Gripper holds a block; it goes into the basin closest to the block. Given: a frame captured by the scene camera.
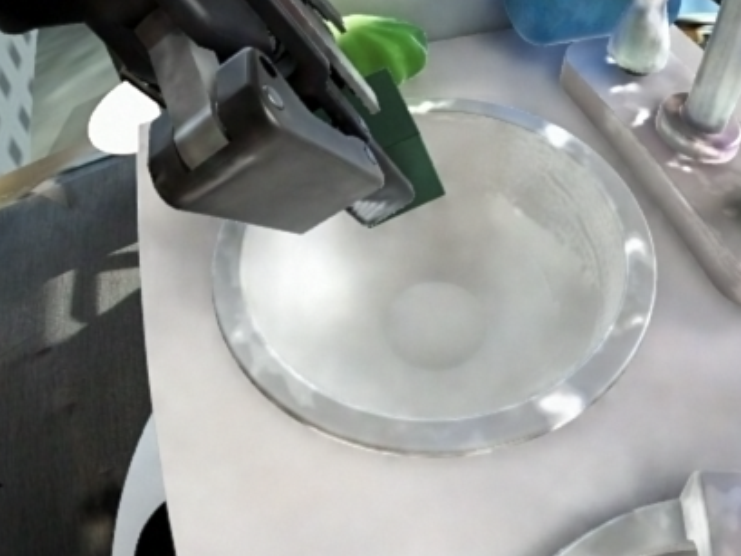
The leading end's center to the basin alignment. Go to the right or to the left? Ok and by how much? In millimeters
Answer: Right, 14 mm
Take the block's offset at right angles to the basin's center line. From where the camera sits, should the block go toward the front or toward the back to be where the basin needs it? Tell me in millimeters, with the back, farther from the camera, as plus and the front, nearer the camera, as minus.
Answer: -23 mm
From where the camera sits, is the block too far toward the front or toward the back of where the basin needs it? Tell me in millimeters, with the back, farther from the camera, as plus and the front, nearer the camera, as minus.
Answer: +23 mm
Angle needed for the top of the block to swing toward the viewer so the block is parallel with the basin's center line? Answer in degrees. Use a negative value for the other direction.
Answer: -8.6
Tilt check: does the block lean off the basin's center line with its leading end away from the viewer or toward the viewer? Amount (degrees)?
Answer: Away, 8.6°
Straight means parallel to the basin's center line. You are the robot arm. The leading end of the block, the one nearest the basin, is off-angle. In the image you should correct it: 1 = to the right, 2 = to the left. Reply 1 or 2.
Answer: 2
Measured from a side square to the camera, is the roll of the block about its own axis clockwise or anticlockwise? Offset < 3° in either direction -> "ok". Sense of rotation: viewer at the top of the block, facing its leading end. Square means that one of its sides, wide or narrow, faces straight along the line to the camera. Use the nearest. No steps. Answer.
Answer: Clockwise
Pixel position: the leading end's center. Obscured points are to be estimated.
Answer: [392, 176]
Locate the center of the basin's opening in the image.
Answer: [433, 232]
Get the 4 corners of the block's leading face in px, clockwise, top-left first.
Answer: [344, 160], [414, 127], [447, 195], [369, 230]
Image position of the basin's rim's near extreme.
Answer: [447, 417]
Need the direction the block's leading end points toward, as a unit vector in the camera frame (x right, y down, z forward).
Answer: [0.28, 0.35, 0.89]
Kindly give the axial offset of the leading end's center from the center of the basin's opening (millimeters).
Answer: 7 mm
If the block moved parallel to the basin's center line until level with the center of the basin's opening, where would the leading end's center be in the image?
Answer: [394, 189]
